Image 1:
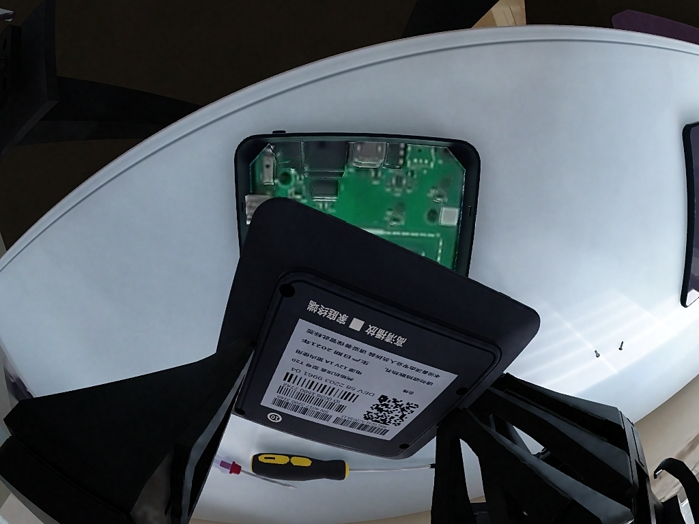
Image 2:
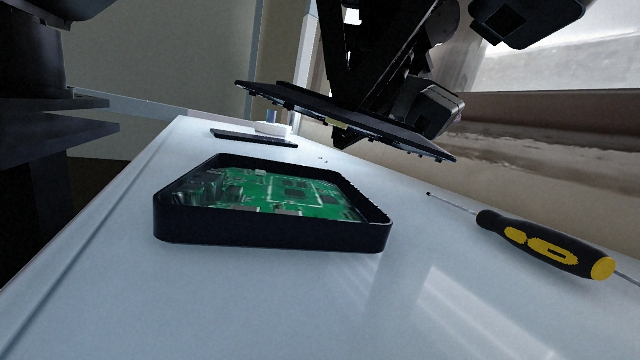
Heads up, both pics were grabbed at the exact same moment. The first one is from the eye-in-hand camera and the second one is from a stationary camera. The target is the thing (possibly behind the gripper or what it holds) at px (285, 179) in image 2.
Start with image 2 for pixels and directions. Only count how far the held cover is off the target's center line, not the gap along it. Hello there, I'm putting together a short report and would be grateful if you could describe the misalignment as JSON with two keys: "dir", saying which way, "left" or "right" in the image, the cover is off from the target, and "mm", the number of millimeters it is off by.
{"dir": "right", "mm": 32}
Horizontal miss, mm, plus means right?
32 mm
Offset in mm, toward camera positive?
-8 mm
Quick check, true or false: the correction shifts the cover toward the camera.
True
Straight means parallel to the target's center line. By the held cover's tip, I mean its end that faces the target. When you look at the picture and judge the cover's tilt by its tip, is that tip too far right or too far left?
The tip is too far left.
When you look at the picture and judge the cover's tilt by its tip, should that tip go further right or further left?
The tip should go further right.
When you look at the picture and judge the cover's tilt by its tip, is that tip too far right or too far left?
The tip is too far left.
